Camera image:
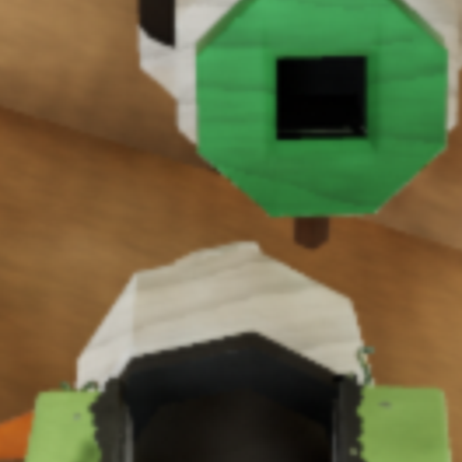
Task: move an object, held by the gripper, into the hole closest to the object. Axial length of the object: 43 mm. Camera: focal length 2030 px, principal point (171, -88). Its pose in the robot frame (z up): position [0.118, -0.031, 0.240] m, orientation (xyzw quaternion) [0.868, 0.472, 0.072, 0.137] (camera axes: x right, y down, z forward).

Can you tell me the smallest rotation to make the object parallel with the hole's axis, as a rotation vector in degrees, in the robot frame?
[-3, -3, 0]
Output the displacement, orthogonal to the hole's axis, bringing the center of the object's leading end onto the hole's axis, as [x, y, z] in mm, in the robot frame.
[-3.6, 14.0, 0.0]
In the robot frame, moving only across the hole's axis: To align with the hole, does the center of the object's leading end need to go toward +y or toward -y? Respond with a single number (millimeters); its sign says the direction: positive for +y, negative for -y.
14.0
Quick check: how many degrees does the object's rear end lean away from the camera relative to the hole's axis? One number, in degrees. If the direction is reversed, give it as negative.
4.2
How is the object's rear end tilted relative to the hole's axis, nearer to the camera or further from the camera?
Further
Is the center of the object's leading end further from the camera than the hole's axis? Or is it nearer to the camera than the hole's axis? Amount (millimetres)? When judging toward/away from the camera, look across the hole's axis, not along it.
9.5 mm further
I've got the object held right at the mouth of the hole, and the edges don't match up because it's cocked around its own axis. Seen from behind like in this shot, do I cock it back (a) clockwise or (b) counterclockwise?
a
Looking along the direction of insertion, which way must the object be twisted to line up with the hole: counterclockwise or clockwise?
clockwise
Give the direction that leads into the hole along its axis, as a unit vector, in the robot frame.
[0.00, 0.00, -1.00]
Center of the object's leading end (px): (225, 270)
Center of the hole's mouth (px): (321, 103)
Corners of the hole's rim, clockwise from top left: (269, 56), (374, 54), (373, 149), (270, 151)
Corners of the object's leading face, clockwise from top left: (182, 248), (251, 232), (268, 292), (200, 307)
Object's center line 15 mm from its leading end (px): (227, 362)
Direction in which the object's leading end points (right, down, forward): [0.01, -0.38, 0.93]
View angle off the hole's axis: 23.5°
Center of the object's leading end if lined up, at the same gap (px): (332, 167)
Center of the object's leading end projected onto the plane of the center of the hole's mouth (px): (222, 200)
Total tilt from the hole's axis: 4.2°
